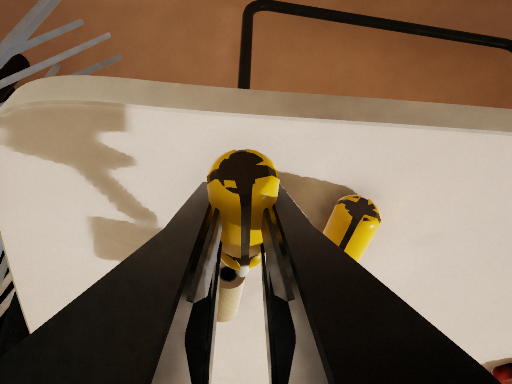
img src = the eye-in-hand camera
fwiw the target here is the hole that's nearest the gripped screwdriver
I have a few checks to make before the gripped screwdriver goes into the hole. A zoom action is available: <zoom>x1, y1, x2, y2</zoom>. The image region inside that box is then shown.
<zoom>190, 200, 290, 300</zoom>
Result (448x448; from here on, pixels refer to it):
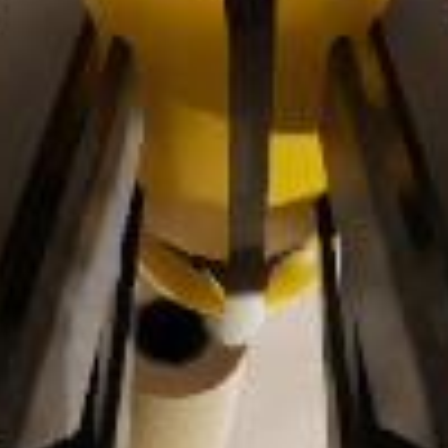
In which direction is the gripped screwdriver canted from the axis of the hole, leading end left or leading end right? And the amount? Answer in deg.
Right, 4.3 degrees
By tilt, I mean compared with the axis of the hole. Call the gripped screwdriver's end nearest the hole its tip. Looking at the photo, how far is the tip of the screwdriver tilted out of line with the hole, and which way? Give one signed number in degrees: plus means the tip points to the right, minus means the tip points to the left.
4.3°
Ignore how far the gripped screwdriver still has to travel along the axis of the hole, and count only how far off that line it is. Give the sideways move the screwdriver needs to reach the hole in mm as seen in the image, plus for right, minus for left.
-5.5 mm
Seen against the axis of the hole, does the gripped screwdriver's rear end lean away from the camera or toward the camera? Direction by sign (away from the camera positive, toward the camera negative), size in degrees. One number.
-18.0
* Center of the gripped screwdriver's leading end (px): (233, 328)
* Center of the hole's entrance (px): (169, 330)
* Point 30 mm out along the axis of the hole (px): (210, 104)
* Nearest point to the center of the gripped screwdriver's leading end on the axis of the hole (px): (171, 322)
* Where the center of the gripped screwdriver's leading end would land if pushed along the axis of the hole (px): (231, 337)
